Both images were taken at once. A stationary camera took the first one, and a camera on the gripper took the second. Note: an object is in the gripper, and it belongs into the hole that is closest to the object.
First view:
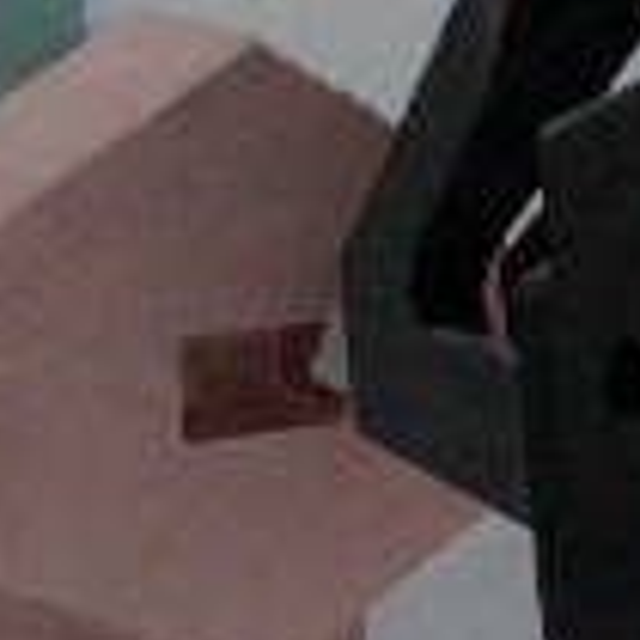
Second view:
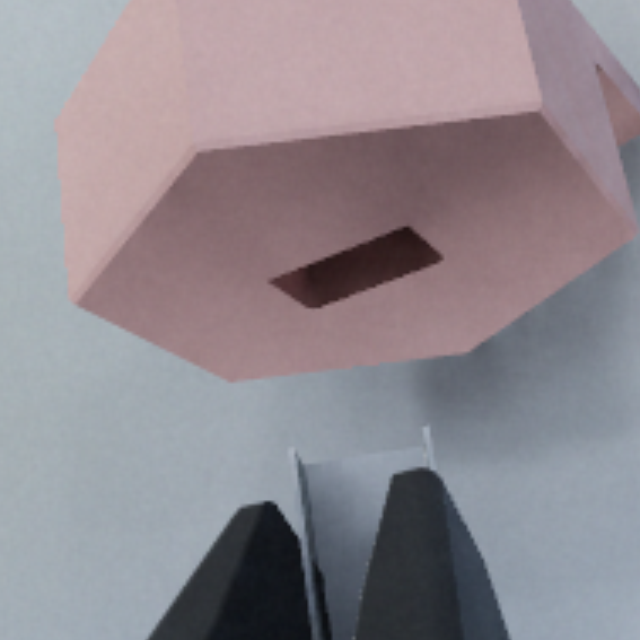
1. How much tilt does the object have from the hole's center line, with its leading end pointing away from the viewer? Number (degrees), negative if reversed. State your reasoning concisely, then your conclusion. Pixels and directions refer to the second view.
If it were straight, the object would be seen about 71° from end-on
It's seen about 72° from end-on
Its rear end leans 72 - 71 = 1° away from the viewer, so its leading end points toward the viewer
Answer: -1
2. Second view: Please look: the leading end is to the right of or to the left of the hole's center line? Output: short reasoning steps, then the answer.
Leading end at (361, 447), hole at (357, 270)
Gap along the axis ≈ 20.2 mm
Pushed straight in, it lands at (329, 249)
Its miss has a component of 24.4 px to the left
Scale that way ≈ 10.33 px/mm
Offset = 24.4 / 10.33 = 2.4 mm
Answer: left
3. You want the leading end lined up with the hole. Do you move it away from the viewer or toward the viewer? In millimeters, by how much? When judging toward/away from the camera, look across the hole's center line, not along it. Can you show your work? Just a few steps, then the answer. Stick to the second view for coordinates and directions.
The second view: leading end at (361, 447), hole at (357, 270)
The first view: leading end at (386, 366), hole at (264, 381)
Let g be the gap along the axis, d the offset away from the second view's camera, and s the offset to the right in the second view
s ≈ -2.4 mm
In the second view it looks 15.6 mm out along the axis: 0.89 g + 0.45 d = 15.6
In the first view it looks -5.0 mm across the axis (down is positive): 1.0 d - 0.09 s = -5.0
Solving: g = 20.2 mm, d = -5.2 mm
Answer: 5.2 mm away
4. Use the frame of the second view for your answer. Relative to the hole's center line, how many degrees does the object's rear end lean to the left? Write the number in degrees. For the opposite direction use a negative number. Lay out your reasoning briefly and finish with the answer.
Leading end at (361, 447)
10 mm back along its center line: (377, 556)
If it were straight, that would be at (378, 555)
The difference has a component of 1.6 px to the left
At about 11.57 px/mm, that's 1.6 / 11.57 = 0.1 mm
Its rear end leans asin(0.1 / 10) = 1° that way, so its leading end points to the right
Answer: 1
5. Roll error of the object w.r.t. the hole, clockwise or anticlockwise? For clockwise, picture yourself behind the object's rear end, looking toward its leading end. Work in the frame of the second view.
clockwise
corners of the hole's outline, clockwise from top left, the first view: (178, 337), (344, 318), (345, 422), (182, 445)
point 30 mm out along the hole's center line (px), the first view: (453, 468)
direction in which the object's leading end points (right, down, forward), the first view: [-0.60, -0.33, 0.73]
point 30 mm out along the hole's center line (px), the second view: (407, 563)
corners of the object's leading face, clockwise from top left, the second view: (288, 448), (428, 425), (431, 446), (297, 467)
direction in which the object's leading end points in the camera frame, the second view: [-0.12, -0.93, 0.35]
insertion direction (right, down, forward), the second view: [-0.13, -0.92, 0.37]
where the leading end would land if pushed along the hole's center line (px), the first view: (262, 314)
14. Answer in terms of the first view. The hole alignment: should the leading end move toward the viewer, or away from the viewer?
away
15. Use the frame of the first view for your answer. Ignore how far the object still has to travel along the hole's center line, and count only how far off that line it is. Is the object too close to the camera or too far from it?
Too close
